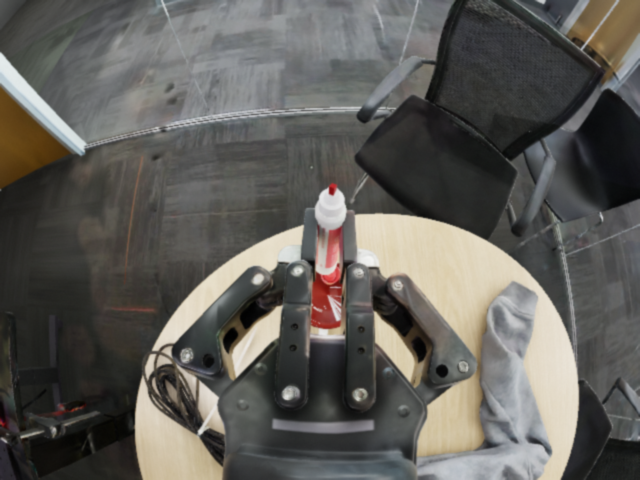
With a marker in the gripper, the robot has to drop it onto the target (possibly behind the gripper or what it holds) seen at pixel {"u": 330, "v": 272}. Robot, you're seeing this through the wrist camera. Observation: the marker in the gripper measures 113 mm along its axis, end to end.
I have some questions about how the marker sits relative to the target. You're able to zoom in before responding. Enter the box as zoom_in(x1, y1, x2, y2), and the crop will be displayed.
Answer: zoom_in(280, 210, 380, 310)
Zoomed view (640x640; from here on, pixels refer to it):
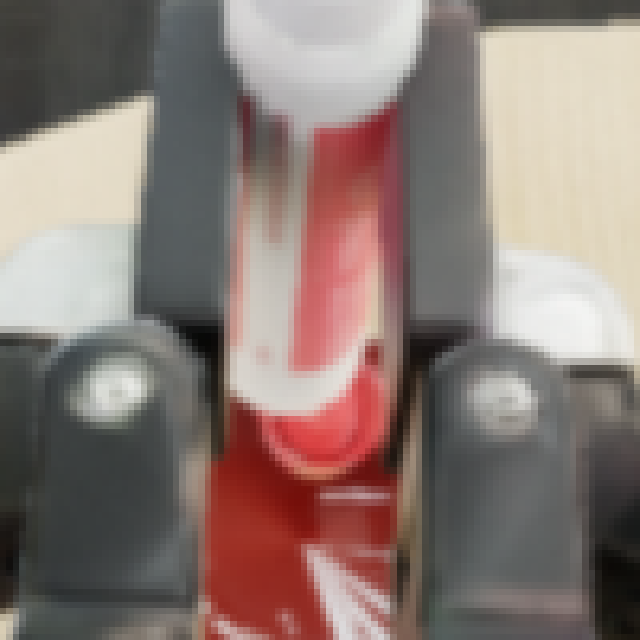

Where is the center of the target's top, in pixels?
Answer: (324, 400)

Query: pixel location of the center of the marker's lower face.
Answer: (288, 349)

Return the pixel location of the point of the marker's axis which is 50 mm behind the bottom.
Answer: (304, 188)

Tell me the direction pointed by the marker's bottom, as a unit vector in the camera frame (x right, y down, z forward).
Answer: [-0.02, 0.41, 0.91]

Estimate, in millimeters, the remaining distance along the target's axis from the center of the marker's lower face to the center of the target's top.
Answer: Unclear when looking along the axis: about 12 to 40 mm. A look from the side would settle it.

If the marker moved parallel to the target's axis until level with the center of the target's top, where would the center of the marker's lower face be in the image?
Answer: (281, 401)

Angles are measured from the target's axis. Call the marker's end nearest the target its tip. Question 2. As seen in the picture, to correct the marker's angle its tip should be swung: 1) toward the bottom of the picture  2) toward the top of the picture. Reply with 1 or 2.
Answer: 2

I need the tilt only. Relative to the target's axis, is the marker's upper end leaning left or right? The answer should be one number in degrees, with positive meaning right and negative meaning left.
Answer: 0

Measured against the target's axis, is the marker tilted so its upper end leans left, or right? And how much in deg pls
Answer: 0°

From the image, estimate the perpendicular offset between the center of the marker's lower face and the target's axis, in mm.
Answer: 6 mm
